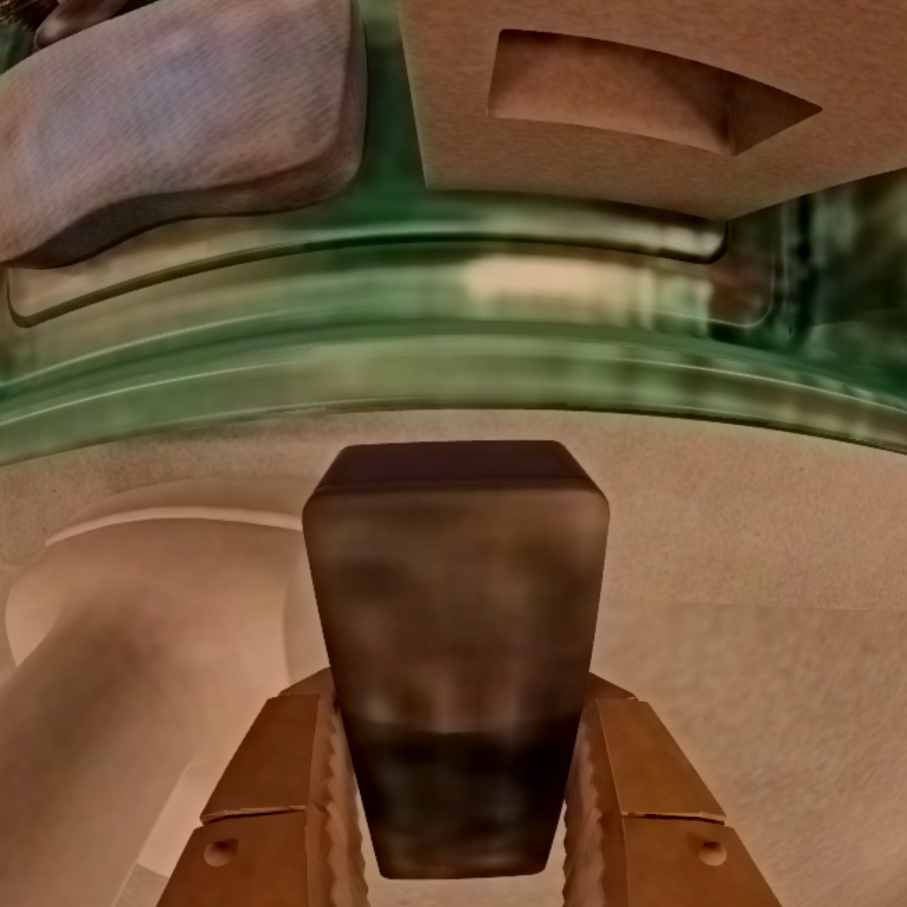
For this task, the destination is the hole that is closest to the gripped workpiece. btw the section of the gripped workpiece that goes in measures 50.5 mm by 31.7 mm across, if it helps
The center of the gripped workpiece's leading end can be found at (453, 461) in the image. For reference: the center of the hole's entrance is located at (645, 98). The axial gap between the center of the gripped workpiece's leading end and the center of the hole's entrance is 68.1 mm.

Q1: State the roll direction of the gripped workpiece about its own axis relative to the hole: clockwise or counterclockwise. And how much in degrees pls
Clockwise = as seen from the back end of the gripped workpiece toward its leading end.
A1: Clockwise, 1 degree
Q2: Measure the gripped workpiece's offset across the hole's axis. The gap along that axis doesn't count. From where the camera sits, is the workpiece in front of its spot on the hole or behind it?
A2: behind
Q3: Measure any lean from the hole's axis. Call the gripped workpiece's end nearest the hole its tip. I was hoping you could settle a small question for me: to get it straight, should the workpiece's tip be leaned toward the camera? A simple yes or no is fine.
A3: No
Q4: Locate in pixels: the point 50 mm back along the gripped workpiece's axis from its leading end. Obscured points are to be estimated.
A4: (458, 675)
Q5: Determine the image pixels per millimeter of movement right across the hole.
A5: 5.9
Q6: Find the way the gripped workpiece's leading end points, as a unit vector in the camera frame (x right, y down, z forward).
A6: [-0.02, -0.86, -0.51]
